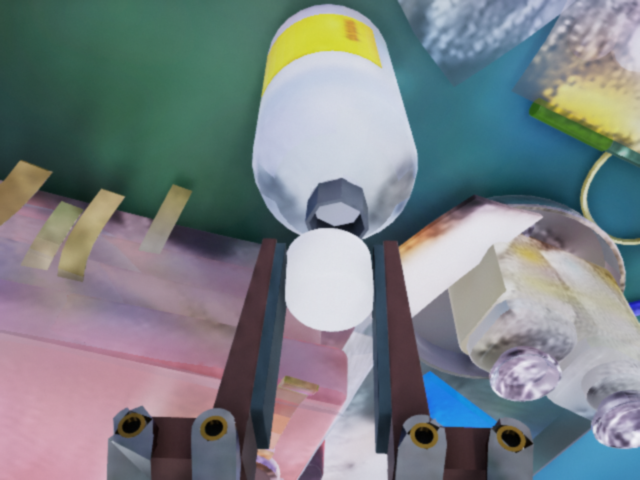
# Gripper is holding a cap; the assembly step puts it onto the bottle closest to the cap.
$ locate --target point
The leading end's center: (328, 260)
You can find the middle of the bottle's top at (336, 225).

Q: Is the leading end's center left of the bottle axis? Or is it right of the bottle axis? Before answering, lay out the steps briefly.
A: Leading end at (328, 260), bottle at (336, 225)
Gap along the axis ≈ 24.8 mm
Pushed straight on, it lands at (330, 218)
Its miss has a component of 6.1 px left
Scale that way ≈ 2.73 px/mm
Offset = 6.1 / 2.73 = 2.2 mm
So: left
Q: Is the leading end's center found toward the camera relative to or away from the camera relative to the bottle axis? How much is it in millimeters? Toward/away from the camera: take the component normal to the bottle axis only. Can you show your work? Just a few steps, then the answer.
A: Leading end at (328, 260), bottle at (336, 225)
Gap along the axis ≈ 24.8 mm
Pushed straight on, it lands at (330, 218)
Its miss has a component of 6.6 px toward the camera
Scale that way ≈ 2.26 px/mm
Offset = 6.6 / 2.26 = 2.9 mm
So: 2.9 mm toward
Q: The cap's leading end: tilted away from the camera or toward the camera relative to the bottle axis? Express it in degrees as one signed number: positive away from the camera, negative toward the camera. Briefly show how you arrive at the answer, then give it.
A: Leading end at (328, 260)
10 mm back along its center line: (327, 282)
If it were straight, that would be at (327, 280)
The difference has a component of 2.3 px away from the camera
At about 2.43 px/mm, that's 2.3 / 2.43 = 0.9 mm
Its back end leans asin(0.9 / 10) = 5° that way, so its leading end points toward the camera
So: -5
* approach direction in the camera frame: [0.05, -0.58, 0.81]
